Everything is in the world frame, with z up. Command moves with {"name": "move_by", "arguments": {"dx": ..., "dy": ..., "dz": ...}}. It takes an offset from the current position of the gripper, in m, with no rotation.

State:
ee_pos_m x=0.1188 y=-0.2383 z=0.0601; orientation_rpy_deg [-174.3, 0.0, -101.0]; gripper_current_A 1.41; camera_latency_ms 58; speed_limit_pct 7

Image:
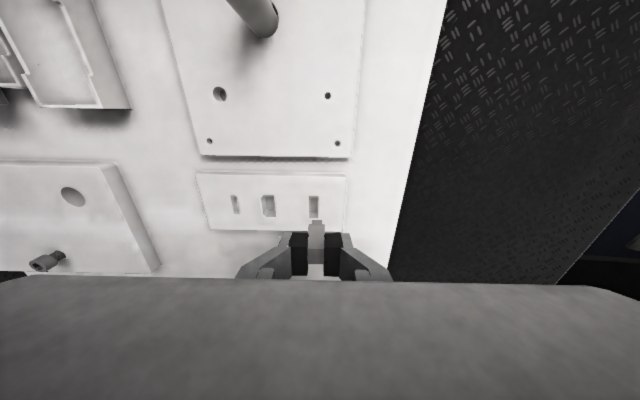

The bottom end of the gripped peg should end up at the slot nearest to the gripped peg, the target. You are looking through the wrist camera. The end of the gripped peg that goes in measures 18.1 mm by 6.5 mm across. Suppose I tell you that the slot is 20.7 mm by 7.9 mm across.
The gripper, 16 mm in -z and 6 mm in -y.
{"name": "move_by", "arguments": {"dx": 0.0000, "dy": -0.0060, "dz": -0.0160}}
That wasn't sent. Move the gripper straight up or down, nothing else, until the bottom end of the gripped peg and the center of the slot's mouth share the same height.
{"name": "move_by", "arguments": {"dx": 0.0000, "dy": 0.0000, "dz": -0.0353}}
